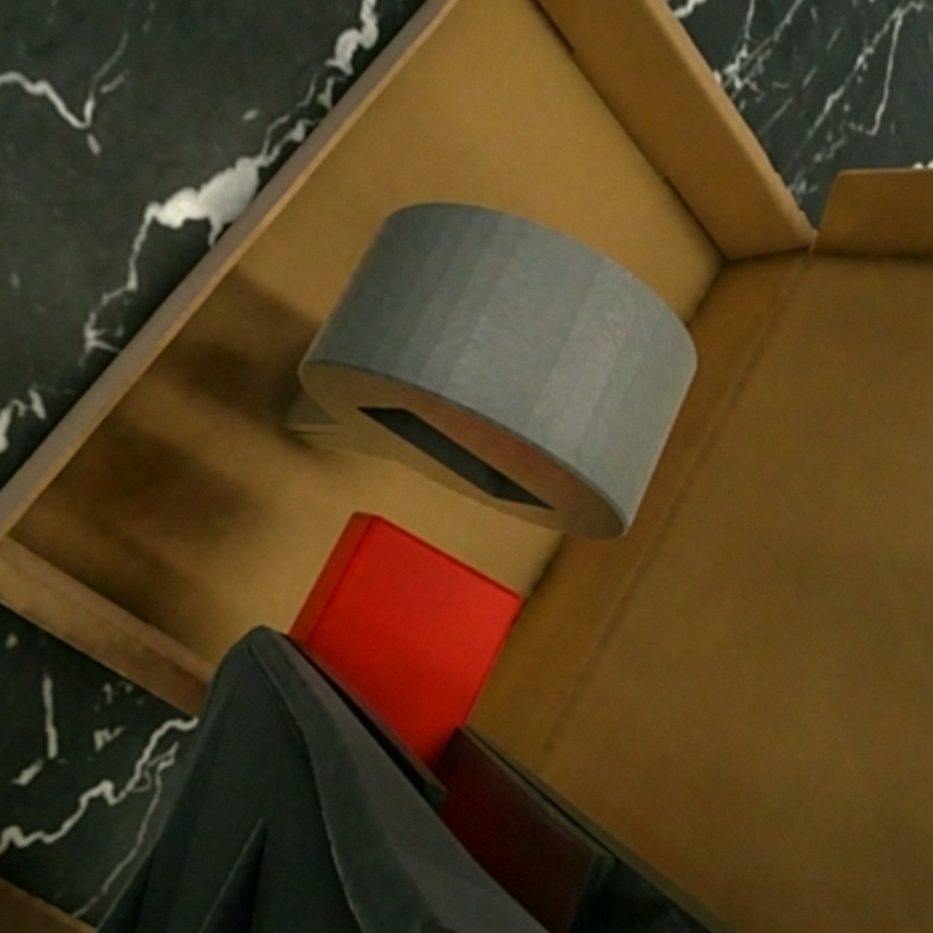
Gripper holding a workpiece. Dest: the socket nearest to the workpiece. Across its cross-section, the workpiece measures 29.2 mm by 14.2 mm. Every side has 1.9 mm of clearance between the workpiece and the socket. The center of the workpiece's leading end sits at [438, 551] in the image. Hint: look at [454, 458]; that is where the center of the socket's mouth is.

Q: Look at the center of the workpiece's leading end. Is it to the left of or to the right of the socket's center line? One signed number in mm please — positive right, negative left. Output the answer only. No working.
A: 4.2

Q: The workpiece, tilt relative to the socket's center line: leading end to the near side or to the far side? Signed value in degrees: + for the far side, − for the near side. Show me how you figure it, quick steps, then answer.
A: If it were straight, the workpiece would be seen about 85° from end-on
It's seen about 86° from end-on
Its back end leans 86 - 85 = 1° to the far side, so its leading end points to the near side
Answer: -1

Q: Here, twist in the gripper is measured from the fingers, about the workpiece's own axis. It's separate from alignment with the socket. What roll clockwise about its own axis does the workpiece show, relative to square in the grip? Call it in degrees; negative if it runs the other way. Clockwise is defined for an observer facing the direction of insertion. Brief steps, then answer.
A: Across its leading end, its midline runs from [364, 509] to [508, 591]
Square in the fingers, that would run from [370, 512] to [499, 587]
So it's rolled about 12° counterclockwise
Answer: -12

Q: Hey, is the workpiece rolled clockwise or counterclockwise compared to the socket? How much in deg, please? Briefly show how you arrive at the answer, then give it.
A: Across its leading end, its midline runs from [364, 509] to [508, 591]
Matched to the socket, that would run from [370, 512] to [499, 587]
So it's rolled about 12° counterclockwise
Answer: 12° counterclockwise

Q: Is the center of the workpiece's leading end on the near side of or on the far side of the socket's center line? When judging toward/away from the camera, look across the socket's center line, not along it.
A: Far side

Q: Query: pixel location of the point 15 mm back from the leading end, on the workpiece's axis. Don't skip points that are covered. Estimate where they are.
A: [396, 635]

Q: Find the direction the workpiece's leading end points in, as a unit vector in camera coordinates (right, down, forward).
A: [0.46, -0.86, 0.23]

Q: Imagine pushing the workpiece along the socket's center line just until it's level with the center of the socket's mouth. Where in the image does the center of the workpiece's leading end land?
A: [474, 476]

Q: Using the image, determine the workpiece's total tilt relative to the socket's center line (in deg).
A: 1
